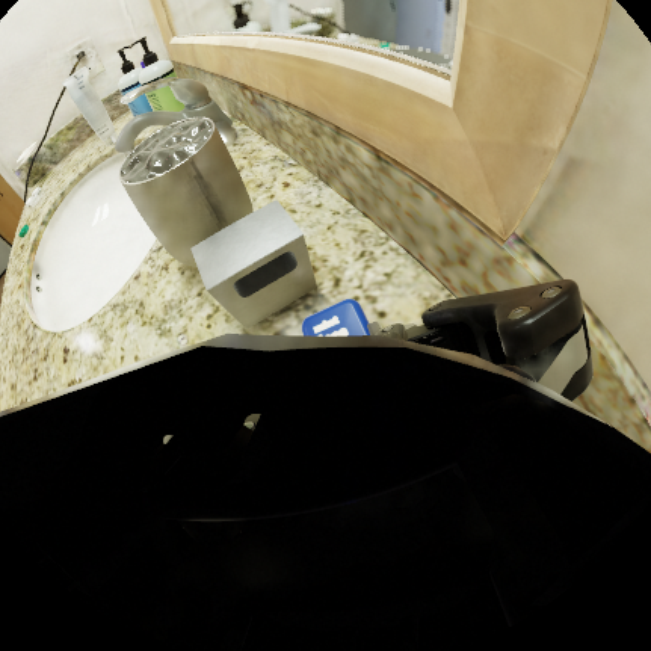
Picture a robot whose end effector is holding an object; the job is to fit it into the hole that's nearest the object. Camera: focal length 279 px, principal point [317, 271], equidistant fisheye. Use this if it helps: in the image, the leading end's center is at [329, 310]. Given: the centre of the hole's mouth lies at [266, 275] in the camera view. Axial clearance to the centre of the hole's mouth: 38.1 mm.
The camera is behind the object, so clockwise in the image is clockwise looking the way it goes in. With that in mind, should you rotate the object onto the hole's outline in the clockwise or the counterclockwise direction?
Rotate it in the clockwise direction.

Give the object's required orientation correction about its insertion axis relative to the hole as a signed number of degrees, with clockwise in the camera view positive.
13°

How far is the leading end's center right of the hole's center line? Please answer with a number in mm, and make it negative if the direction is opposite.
19.9

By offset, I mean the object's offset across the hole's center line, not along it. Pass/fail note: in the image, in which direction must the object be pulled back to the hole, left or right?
Left

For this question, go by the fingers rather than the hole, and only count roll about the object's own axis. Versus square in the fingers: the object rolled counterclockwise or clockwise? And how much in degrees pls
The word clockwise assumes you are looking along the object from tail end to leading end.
2° counterclockwise

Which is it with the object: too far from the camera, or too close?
Too far from the camera, 10.0 mm.

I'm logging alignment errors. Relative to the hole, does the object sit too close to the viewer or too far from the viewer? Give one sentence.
It sits too far from the viewer.
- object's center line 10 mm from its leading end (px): [334, 325]
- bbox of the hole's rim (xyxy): [234, 251, 297, 297]
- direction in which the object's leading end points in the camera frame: [-0.29, -0.78, 0.55]
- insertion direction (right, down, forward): [-0.52, -0.70, 0.49]
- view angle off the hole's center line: 56°
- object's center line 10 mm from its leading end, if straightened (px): [338, 323]
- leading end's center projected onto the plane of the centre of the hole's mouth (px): [297, 265]
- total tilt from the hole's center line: 14°
